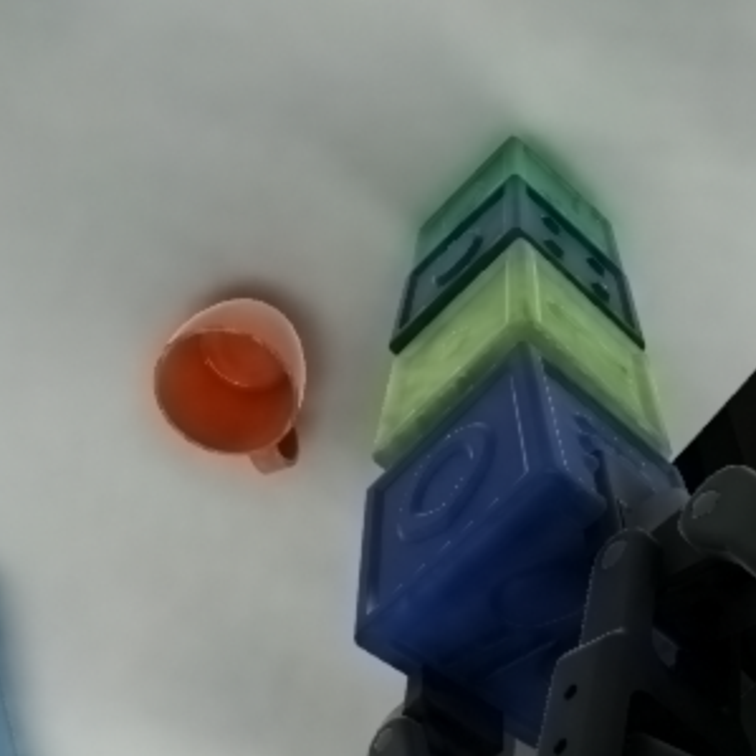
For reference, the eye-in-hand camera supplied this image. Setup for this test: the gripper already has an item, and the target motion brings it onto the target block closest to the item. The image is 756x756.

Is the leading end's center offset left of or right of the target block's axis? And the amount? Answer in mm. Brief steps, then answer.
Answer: Leading end at [524, 479], target block at [522, 459]
Gap along the axis ≈ 9.0 mm
Pushed straight on, it lands at [523, 458]
Its miss has a component of 1.0 px right
Scale that way ≈ 4.09 px/mm
Offset = 1.0 / 4.09 = 0.2 mm
Answer: right, 0.2 mm
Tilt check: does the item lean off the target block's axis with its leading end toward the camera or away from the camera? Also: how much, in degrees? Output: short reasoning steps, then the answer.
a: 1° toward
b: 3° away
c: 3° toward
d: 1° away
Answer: If it were straight, the item would be seen about 35° from end-on
It's seen about 34° from end-on
Its tail end leans 35 - 34 = 1° toward the camera, so its leading end points away from the camera
Answer: d
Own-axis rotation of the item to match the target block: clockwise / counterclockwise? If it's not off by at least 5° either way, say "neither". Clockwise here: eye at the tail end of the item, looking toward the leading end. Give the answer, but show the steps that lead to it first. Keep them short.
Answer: Across its leading end, its midline runs from [447, 548] to [606, 404]
Matched to the target block, that would run from [447, 548] to [607, 404]
So it's rolled about 0°
Answer: neither
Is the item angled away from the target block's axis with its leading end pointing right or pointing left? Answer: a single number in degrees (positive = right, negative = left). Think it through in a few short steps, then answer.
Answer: Leading end at [524, 479]
50 mm back along its center line: [546, 620]
If it were straight, that would be at [526, 626]
The difference has a component of 20.7 px right
At about 5.13 px/mm, that's 20.7 / 5.13 = 4.0 mm
Its tail end leans asin(4.0 / 50) = 5° that way, so its leading end points left
Answer: -5
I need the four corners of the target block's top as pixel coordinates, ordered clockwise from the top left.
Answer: [368, 461], [522, 318], [676, 457], [521, 577]
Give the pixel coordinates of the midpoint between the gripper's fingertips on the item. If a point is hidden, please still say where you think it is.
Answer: [540, 551]
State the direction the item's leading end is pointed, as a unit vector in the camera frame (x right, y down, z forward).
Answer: [-0.04, -0.53, 0.84]
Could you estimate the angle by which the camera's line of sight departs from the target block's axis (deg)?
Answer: 34°
